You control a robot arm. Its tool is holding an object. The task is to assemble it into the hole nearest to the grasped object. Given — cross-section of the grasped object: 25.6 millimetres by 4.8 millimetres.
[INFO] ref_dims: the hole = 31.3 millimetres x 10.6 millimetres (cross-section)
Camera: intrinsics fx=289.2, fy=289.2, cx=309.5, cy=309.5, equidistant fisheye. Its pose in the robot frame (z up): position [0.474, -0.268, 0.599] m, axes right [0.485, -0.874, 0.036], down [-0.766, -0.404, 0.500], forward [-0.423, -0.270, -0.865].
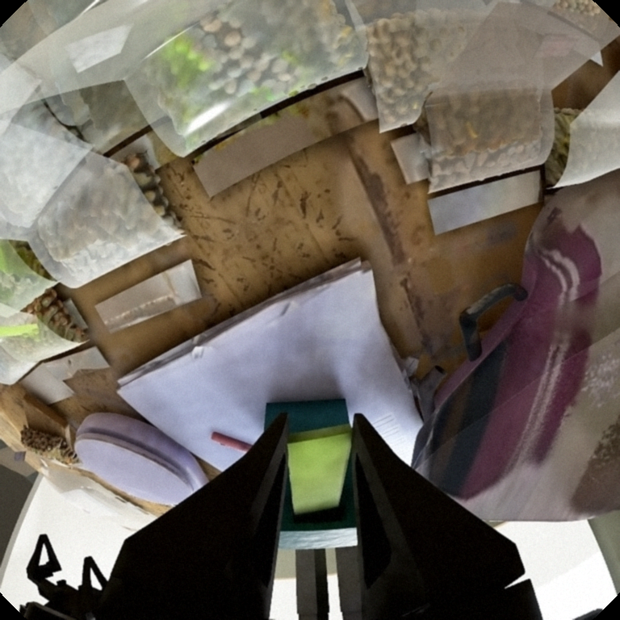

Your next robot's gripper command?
Twist the object 10° clockwise, as seen from its back end. Shift the object 4.4 mm nearer to the camera. Then push it straight in.
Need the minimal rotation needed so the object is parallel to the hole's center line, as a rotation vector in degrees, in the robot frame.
[0, -1, 1]
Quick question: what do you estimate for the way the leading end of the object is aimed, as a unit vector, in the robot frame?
[-0.88, -0.48, 0.02]
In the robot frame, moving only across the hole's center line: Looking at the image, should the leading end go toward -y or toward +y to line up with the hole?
-y
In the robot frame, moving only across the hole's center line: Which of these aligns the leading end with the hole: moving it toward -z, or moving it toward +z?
+z
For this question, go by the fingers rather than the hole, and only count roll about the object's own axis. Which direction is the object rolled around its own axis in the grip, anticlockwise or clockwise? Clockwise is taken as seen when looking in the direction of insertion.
Anticlockwise
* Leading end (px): x=315, y=507
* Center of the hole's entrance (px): x=318, y=514
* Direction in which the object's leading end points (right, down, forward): [0.00, 0.87, 0.49]
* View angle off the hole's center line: 19°
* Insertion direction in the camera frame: [0.01, 0.87, 0.50]
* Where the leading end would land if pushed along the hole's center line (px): x=315, y=507
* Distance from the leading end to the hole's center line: 4.8 mm
